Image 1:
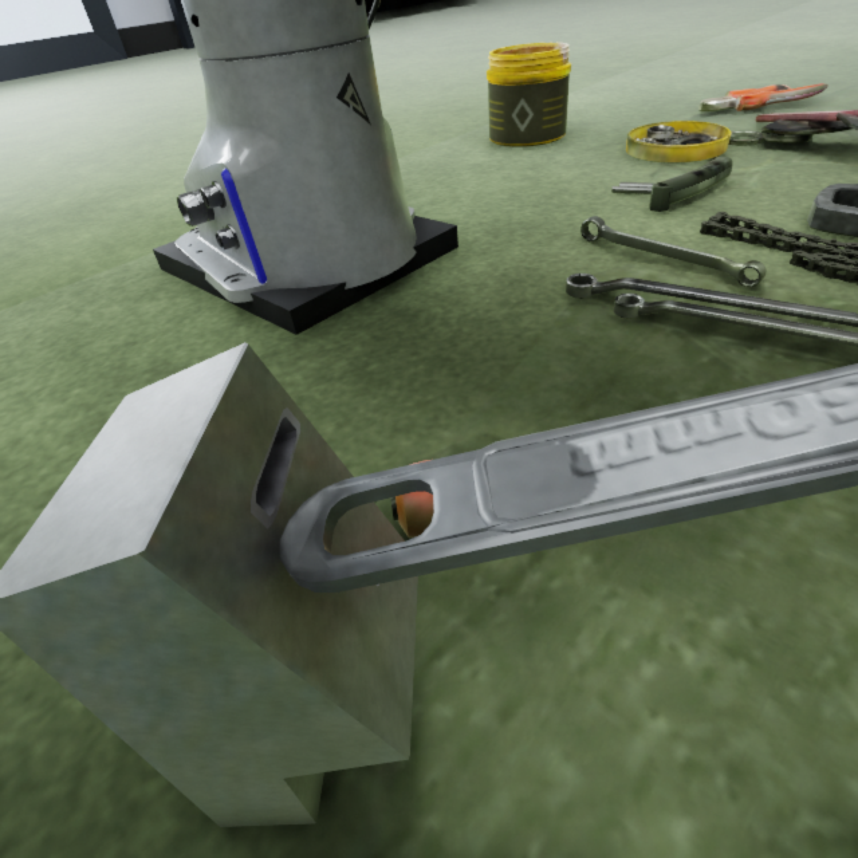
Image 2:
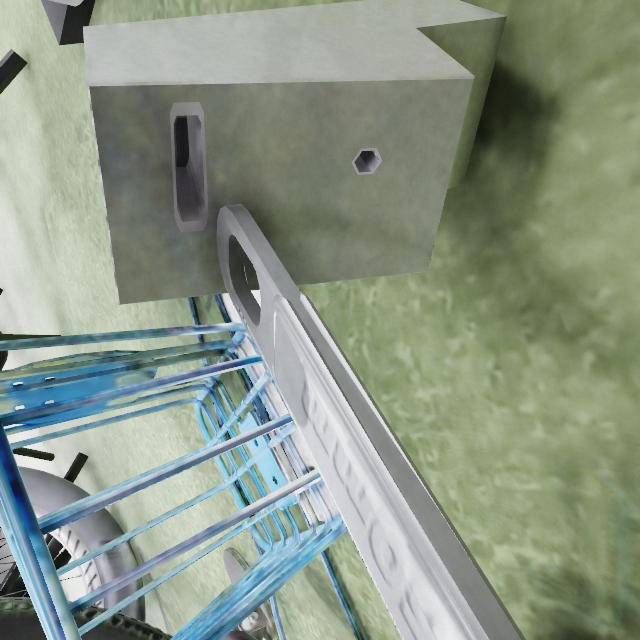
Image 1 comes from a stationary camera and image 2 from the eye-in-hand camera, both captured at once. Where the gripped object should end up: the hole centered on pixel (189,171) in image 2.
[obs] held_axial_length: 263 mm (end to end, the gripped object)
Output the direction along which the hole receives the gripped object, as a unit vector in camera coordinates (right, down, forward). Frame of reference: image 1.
[-0.90, 0.31, 0.30]

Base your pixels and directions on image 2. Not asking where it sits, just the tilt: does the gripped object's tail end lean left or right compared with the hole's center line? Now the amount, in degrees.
7.0° right

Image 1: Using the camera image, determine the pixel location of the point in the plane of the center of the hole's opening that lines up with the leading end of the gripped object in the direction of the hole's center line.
(281, 544)

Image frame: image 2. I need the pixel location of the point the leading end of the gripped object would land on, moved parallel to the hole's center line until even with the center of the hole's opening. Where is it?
(223, 230)

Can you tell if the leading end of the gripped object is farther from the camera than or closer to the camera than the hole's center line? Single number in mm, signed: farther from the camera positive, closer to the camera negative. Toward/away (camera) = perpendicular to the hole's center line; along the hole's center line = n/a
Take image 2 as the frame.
+17.1

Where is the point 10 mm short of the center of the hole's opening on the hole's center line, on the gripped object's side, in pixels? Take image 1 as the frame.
(319, 448)

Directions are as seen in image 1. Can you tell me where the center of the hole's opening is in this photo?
(278, 462)

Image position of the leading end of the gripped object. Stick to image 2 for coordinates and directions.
(224, 231)

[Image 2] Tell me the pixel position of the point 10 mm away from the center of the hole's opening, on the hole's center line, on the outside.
(196, 194)

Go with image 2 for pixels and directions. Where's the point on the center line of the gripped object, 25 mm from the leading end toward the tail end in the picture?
(259, 293)

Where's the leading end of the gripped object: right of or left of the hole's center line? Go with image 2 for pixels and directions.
right

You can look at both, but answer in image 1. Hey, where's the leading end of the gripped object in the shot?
(284, 543)

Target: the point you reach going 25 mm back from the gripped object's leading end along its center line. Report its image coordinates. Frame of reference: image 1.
(406, 518)
